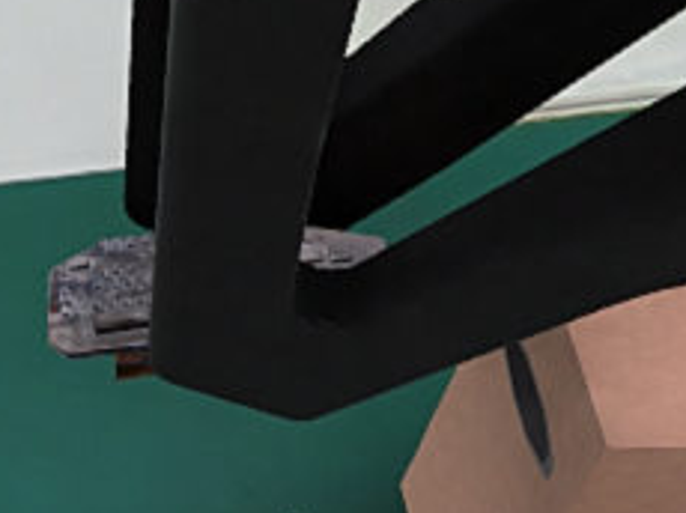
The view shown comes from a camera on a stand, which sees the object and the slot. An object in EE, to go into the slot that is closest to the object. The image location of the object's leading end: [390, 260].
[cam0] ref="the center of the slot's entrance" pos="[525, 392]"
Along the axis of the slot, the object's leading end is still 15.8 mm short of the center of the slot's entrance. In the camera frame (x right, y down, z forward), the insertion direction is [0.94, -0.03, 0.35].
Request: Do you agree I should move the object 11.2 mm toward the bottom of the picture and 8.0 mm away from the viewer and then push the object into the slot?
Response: No. Tilt the object's tail end 9° toward the top of the picture and 9° toward the viewer, pivoting on its leading end. Then make that move, and guide it straight in.

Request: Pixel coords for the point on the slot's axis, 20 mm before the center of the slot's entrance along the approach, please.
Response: [312, 393]

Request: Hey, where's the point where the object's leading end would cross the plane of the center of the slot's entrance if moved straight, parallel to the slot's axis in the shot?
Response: [565, 264]

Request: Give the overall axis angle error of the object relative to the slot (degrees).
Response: 13
